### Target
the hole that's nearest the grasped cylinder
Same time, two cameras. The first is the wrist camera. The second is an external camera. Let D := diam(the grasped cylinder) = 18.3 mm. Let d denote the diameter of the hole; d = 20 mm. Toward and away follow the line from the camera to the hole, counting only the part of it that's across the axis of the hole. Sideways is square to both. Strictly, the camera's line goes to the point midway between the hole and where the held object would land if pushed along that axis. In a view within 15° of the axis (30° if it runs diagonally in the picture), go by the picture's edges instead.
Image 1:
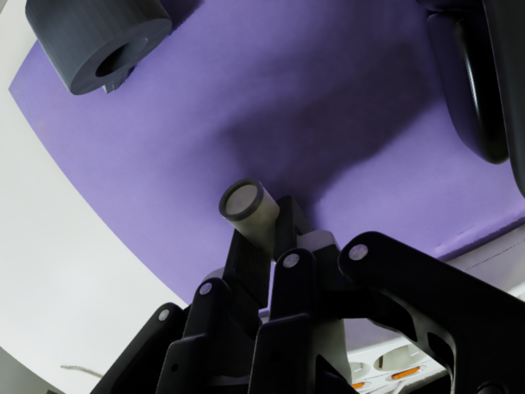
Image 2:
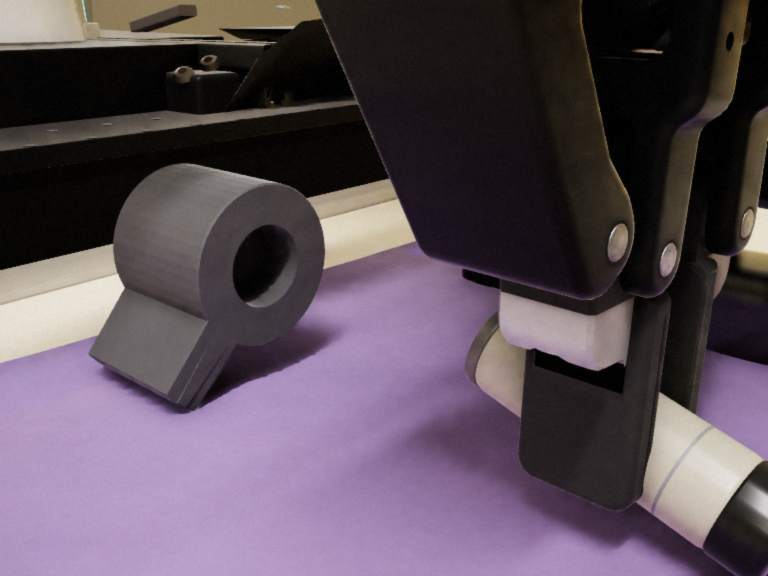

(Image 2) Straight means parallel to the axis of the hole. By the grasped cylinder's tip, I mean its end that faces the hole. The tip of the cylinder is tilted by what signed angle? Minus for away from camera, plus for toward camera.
+6.0°
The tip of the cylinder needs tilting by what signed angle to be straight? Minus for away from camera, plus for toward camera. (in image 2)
-6.0°
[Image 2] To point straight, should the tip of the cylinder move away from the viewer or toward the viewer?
away
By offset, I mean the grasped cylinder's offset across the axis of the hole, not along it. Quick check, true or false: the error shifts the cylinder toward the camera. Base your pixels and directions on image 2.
False
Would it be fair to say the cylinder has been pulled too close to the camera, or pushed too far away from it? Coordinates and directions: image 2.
pushed
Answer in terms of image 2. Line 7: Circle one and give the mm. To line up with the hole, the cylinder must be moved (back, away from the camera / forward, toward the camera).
Forward, toward the camera, 5.4 mm
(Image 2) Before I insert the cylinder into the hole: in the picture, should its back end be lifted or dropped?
Lifted
